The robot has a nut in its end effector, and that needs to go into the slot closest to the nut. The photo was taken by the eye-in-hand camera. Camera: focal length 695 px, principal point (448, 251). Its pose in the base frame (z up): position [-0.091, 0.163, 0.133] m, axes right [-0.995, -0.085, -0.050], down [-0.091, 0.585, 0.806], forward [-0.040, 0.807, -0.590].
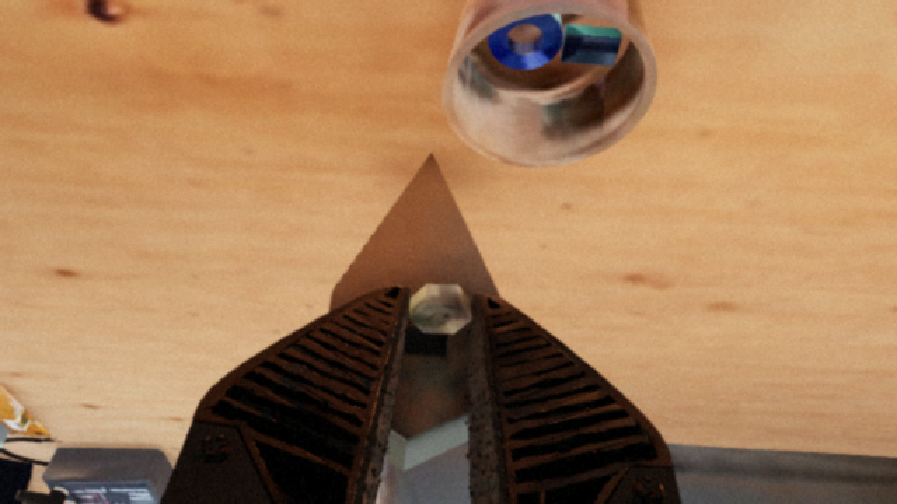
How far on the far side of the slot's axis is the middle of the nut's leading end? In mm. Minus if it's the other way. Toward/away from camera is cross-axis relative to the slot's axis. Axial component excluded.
1.8
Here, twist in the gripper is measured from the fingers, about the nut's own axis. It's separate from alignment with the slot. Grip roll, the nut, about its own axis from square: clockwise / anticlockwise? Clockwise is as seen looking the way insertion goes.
anticlockwise
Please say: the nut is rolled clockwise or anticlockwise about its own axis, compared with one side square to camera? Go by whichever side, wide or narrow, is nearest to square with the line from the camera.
anticlockwise
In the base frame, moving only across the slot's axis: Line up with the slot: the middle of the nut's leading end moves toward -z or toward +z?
+z
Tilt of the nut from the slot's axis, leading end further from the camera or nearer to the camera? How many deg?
nearer, 2°
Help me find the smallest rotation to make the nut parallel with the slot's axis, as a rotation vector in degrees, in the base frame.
[-2, 0, 1]
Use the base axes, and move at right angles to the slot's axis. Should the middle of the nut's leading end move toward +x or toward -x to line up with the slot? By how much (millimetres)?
+x, 4.6 mm
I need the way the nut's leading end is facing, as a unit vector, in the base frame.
[0.01, 1.00, 0.04]
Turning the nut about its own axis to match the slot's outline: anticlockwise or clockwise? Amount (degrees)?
clockwise, 5°
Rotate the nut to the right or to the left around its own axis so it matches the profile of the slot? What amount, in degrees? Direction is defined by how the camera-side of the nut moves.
left, 5°
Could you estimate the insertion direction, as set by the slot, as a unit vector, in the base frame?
[0.00, 1.00, 0.00]
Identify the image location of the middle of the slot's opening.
(415, 340)
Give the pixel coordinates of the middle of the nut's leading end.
(438, 323)
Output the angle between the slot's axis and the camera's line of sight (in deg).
29°
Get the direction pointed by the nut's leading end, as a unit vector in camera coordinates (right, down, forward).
[-0.10, 0.61, 0.78]
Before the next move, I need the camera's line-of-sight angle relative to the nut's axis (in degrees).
32°
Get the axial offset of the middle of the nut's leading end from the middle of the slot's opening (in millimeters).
5.6 mm
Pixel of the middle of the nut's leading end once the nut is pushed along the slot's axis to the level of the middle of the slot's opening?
(436, 336)
